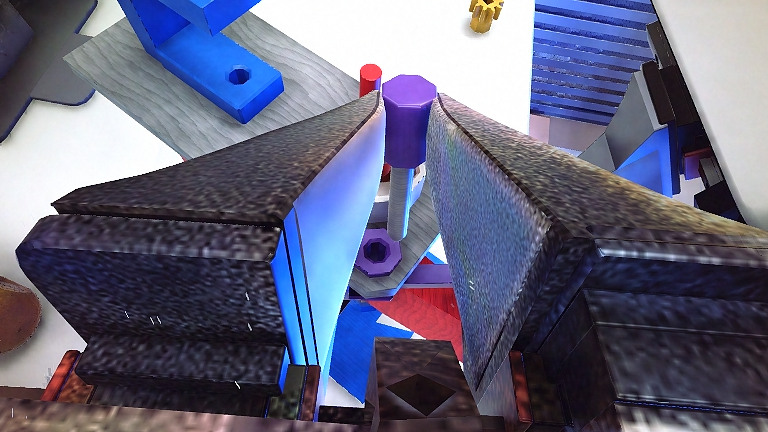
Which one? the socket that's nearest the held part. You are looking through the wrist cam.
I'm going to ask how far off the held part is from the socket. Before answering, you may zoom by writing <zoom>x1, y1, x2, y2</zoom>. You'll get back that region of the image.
<zoom>360, 160, 480, 280</zoom>
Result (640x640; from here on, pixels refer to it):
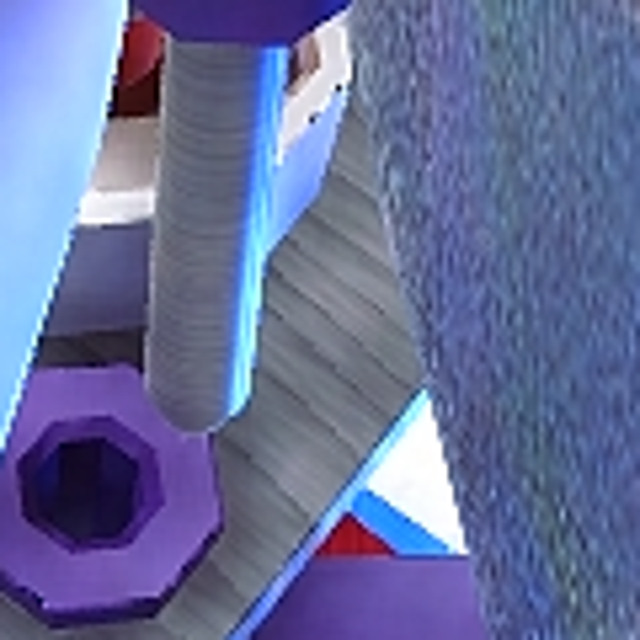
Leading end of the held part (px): (193, 413)
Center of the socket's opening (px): (90, 483)
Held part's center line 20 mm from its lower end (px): (211, 221)
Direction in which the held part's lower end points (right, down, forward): [-0.03, 0.62, 0.78]
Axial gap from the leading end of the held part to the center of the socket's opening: 7 mm
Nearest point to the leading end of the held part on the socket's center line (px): (95, 447)
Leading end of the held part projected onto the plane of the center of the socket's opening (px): (185, 450)
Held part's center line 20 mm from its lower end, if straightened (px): (223, 288)
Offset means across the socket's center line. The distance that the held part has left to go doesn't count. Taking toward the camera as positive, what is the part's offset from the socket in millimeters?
-4 mm
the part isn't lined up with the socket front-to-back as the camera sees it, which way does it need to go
forward, toward the camera
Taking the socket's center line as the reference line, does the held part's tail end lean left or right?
Left
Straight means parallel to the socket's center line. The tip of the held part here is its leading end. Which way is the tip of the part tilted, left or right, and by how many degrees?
Right, 4 degrees
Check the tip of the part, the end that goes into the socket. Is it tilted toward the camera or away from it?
Toward the camera
